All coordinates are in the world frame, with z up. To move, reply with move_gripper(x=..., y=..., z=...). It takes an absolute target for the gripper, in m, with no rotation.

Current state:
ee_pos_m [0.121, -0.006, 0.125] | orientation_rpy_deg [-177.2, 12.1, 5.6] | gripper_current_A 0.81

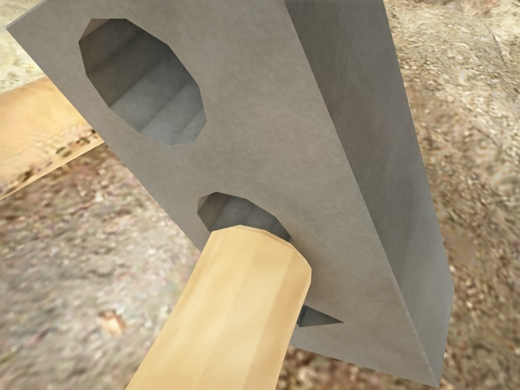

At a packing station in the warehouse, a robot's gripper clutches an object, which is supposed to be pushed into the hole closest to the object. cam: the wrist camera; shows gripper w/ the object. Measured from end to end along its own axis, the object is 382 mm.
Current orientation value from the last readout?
[-177.2, 12.1, 5.6]
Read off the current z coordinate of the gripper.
0.125
